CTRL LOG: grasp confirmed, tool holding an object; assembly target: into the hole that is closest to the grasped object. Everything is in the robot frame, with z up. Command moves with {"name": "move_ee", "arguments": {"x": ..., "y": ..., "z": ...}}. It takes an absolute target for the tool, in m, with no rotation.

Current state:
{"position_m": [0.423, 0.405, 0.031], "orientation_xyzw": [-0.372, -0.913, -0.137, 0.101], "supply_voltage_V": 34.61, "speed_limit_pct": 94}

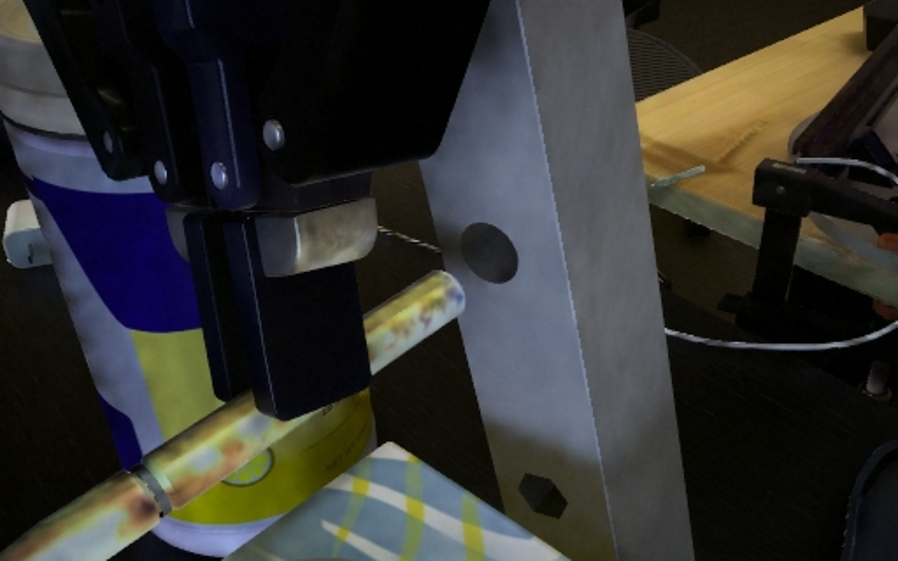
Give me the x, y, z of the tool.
[0.423, 0.405, 0.031]

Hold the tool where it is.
{"name": "move_ee", "arguments": {"x": 0.423, "y": 0.405, "z": 0.031}}
